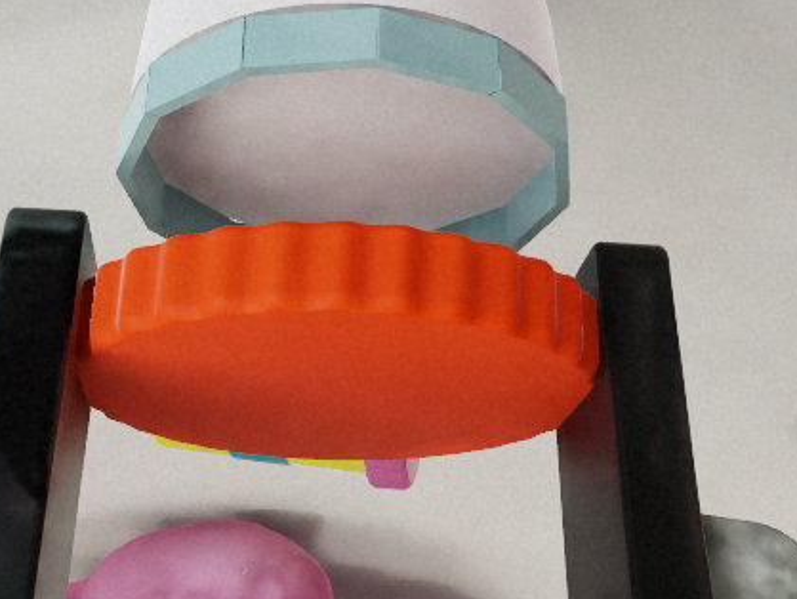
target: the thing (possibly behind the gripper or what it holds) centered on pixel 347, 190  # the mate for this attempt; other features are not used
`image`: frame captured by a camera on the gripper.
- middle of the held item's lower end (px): [338, 322]
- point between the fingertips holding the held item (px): [344, 242]
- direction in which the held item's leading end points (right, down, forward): [0.01, -0.90, 0.43]
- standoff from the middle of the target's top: 12.1 mm
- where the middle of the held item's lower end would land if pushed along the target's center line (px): [341, 215]
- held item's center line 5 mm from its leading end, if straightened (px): [337, 368]

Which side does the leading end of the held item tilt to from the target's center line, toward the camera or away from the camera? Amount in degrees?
4.7° toward

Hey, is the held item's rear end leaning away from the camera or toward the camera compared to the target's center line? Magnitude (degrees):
4.7° away

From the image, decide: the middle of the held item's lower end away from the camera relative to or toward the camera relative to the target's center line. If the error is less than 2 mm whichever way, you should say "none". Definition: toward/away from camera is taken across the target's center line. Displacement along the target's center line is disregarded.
away

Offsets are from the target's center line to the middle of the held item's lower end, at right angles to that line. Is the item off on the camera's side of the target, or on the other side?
the other side

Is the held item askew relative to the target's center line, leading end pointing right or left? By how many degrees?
0.5° right
